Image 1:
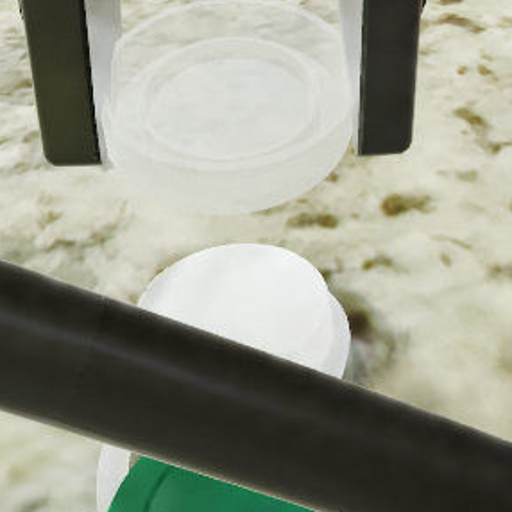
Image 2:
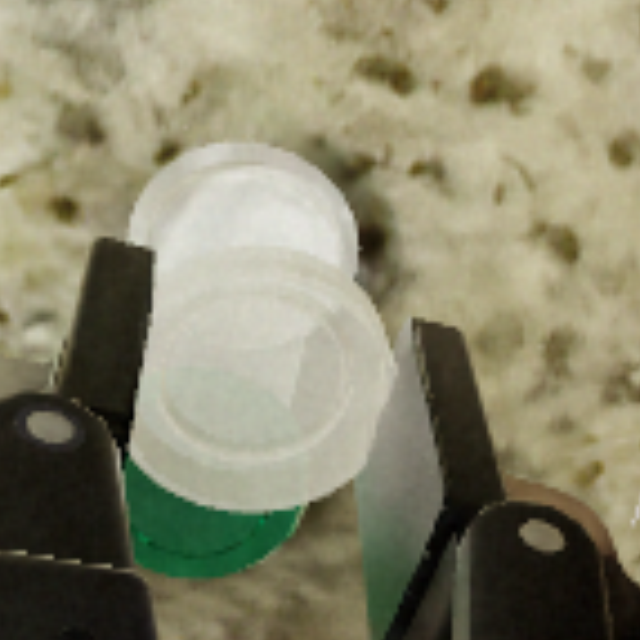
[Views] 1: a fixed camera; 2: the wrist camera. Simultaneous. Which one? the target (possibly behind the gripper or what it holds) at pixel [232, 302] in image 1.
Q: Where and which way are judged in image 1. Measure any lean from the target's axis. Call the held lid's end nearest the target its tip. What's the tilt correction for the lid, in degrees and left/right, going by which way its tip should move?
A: 2.9° right
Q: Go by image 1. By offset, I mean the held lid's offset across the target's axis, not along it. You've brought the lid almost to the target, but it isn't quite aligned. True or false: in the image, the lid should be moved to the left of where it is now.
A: True
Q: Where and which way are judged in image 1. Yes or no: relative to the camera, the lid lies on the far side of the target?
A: No
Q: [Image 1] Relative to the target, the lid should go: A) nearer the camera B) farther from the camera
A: B
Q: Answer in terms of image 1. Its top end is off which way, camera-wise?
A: Toward the camera.
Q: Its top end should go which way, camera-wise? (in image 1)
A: Away from the camera.
